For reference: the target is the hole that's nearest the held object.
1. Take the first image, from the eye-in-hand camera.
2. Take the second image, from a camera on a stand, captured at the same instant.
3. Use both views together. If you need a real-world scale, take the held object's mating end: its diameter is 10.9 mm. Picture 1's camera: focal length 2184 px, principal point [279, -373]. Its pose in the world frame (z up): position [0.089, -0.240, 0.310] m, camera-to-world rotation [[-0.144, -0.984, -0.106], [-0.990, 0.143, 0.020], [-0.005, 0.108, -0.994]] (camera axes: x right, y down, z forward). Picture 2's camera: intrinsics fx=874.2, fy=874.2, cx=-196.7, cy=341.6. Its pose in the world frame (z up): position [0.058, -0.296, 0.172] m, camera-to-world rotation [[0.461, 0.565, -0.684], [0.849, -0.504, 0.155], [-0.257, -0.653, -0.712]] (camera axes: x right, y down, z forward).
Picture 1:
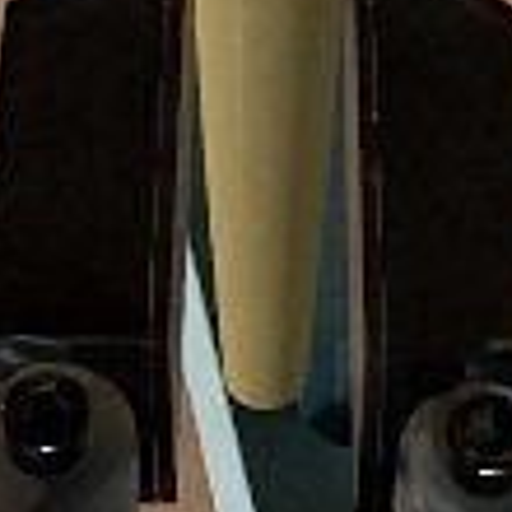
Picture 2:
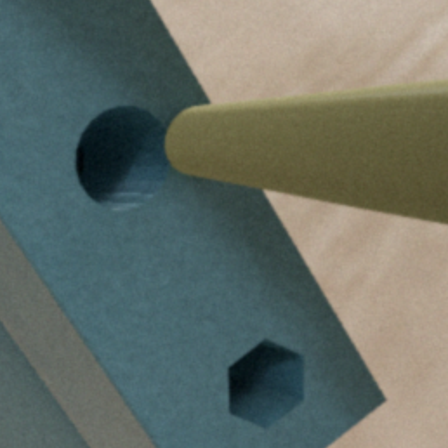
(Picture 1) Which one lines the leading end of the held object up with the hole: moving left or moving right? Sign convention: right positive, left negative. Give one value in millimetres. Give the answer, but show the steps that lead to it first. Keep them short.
Leading end at [265, 373], hole at [359, 390]
Gap along the axis ≈ 0.4 mm
Pushed straight in, it lands at [265, 375]
Its miss has a component of 94.1 px left
Scale that way ≈ 9.79 px/mm
Offset = 94.1 / 9.79 = 9.6 mm
Final answer: 9.6
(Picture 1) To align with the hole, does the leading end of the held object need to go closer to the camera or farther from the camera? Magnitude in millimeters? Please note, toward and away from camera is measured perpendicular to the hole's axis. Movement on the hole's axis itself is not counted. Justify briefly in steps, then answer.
Picture 1: leading end at [265, 373], hole at [359, 390]
Picture 2: leading end at [195, 140], hole at [123, 158]
Let g be the gap along the axis, d the offset away from picture 1's camera, and s the offset to the right in picture 1
s ≈ -9.6 mm
In picture 1 it looks 1.3 mm out along the axis: 0.53 g + 0.85 d + 0.03 s = 1.3
In picture 2 it looks -1.7 mm across the axis (down is positive): 0.94 d + 0.34 s = -1.7
Solving: g = 0.3 mm, d = 1.7 mm
Final answer: closer, 1.7 mm
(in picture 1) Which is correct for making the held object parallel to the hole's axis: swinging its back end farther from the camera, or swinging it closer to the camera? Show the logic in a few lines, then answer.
If it were straight, the held object would be seen about 32° from end-on
It's seen about 36° from end-on
Its back end leans 36 - 32 = 4° farther from the camera, so its leading end points closer to the camera
Final answer: closer
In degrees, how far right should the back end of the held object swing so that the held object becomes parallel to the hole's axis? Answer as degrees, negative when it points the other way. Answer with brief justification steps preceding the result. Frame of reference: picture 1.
Leading end at [265, 373]
50 mm back along its center line: [269, 23]
If it were straight, that would be at [260, 52]
The difference has a component of 8.3 px right
At about 11.28 px/mm, that's 8.3 / 11.28 = 0.7 mm
Its back end leans asin(0.7 / 50) = 1° that way, so its leading end points left
Final answer: -1
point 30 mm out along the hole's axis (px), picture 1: [365, 210]
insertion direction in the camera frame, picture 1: [0.01, 0.78, 0.63]
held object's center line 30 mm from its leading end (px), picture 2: [381, 148]
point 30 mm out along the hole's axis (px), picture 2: [284, 149]
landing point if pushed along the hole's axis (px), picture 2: [194, 140]
